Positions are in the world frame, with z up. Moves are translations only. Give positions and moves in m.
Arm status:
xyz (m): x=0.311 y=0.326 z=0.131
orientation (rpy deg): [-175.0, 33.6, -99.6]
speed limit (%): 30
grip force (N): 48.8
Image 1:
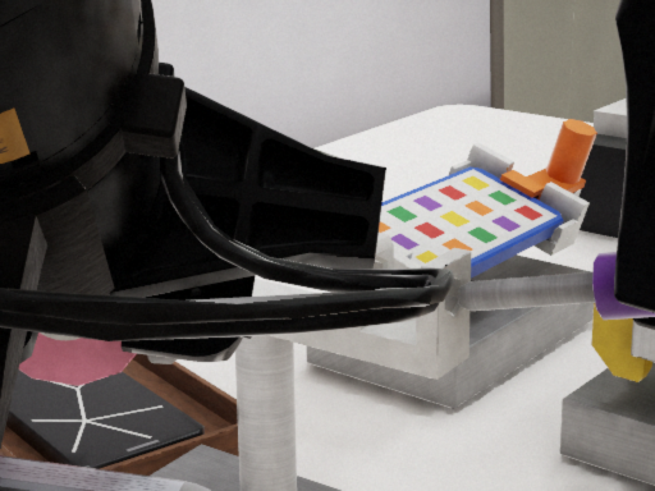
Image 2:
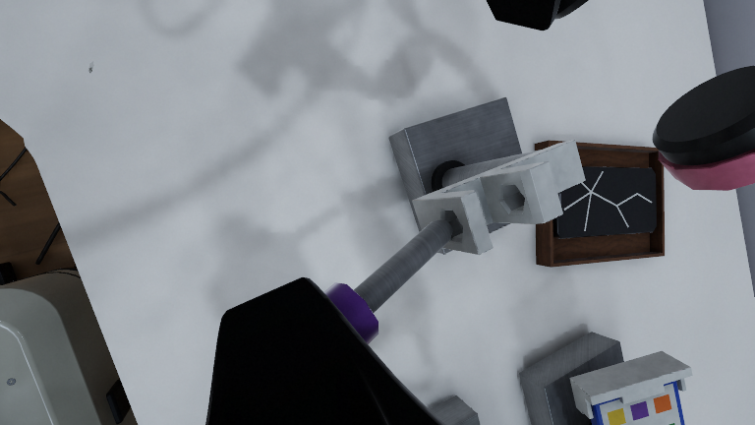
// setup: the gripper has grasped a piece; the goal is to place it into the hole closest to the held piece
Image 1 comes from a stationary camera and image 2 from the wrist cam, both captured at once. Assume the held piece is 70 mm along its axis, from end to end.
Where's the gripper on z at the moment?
0.131
